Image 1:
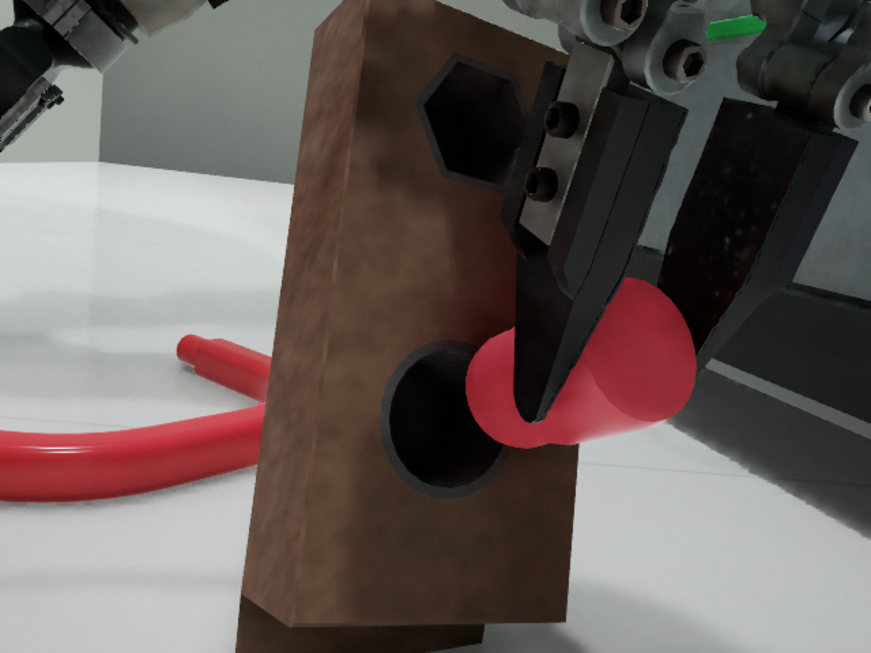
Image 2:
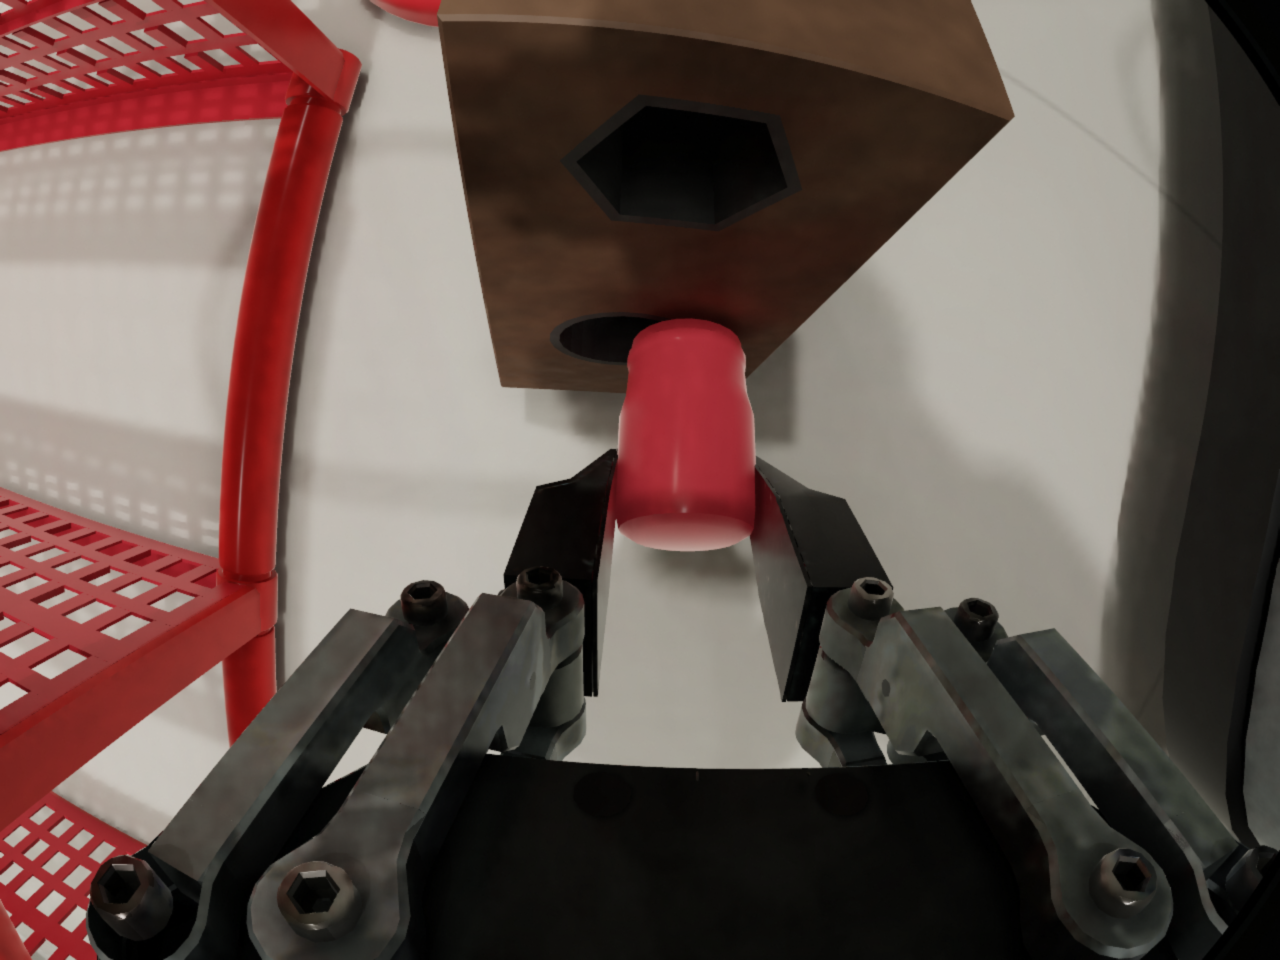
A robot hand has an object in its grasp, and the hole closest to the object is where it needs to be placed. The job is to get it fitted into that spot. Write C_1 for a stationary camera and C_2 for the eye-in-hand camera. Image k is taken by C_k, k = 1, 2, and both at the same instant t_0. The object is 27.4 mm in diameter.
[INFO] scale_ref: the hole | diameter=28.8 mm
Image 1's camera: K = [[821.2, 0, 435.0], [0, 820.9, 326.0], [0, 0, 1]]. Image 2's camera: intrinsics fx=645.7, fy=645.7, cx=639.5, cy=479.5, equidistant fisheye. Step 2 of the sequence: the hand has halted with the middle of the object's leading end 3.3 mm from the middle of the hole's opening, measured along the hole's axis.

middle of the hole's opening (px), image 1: (450, 418)
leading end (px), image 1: (512, 391)
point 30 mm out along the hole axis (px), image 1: (537, 421)
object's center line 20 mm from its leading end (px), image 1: (569, 372)
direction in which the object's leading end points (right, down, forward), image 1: [-0.48, 0.26, 0.84]
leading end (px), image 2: (686, 348)
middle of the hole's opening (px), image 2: (623, 341)
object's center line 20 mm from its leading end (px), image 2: (686, 433)
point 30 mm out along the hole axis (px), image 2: (620, 473)
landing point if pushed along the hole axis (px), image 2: (686, 334)
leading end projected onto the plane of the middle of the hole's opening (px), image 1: (503, 392)

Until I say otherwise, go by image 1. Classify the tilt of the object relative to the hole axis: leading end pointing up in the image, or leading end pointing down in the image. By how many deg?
10.4° down

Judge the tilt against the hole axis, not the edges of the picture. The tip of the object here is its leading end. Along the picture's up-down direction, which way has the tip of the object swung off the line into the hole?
Downward

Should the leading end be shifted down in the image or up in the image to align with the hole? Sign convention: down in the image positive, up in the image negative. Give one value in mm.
+6

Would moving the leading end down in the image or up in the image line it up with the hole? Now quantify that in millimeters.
6 mm down

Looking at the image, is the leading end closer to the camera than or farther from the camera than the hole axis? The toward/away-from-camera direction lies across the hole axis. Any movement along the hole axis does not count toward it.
farther

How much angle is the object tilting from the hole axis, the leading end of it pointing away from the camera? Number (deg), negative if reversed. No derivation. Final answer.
+1.1
